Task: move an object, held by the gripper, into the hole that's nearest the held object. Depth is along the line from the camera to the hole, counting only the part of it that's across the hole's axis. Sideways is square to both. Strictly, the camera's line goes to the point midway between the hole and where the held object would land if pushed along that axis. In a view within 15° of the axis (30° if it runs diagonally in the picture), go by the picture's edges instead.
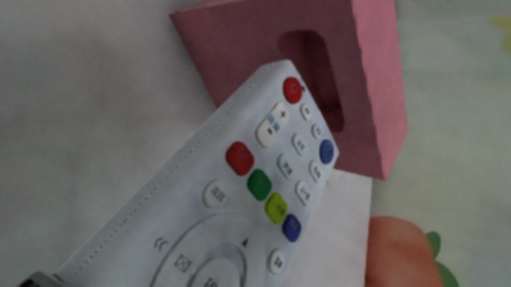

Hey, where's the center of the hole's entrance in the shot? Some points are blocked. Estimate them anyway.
(312, 85)

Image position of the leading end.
(303, 109)

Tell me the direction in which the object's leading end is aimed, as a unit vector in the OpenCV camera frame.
[0.39, -0.62, 0.68]

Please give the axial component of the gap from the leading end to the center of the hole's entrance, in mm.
16

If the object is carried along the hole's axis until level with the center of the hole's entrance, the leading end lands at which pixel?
(322, 89)

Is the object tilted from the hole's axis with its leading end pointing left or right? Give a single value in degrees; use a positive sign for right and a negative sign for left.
-7.3

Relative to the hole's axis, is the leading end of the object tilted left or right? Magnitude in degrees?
7.3 deg left

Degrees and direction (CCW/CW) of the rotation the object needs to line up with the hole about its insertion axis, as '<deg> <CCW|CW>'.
8.3 CW

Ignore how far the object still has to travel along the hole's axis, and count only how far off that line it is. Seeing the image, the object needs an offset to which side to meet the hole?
The left
